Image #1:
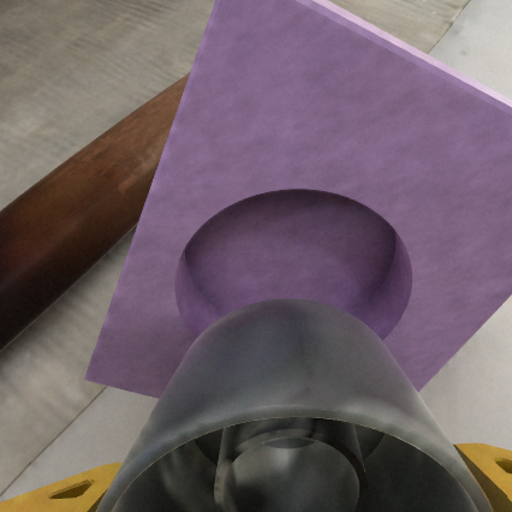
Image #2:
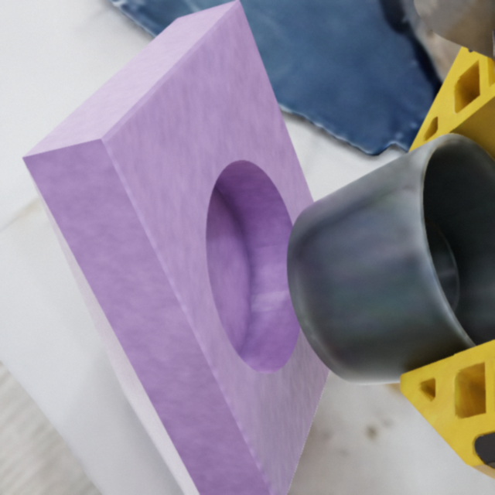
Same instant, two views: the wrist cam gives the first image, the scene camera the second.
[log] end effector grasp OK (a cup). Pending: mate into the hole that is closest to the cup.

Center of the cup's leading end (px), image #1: (287, 398)
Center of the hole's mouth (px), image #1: (294, 295)
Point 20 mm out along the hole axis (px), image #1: (299, 355)
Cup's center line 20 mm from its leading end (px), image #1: (290, 461)
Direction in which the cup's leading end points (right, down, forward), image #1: [-0.01, -0.31, 0.95]
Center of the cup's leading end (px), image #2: (344, 291)
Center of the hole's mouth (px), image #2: (259, 265)
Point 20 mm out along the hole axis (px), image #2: (328, 255)
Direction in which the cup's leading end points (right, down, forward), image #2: [-0.72, 0.26, 0.64]
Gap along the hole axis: 19 mm
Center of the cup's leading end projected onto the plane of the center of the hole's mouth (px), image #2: (281, 299)
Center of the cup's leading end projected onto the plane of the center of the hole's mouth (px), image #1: (284, 339)
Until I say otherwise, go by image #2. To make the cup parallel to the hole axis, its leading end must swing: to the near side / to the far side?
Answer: Near side
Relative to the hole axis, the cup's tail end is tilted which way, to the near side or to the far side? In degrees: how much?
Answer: Near side, 15°
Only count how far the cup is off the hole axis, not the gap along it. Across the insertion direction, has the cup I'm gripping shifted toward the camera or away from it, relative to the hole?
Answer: It has shifted away from the camera.
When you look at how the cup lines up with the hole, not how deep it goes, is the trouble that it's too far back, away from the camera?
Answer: Yes
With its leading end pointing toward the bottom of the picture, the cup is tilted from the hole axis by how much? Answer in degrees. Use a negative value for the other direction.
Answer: 8
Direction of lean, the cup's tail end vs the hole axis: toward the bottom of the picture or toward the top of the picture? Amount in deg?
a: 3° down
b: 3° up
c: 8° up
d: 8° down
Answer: c
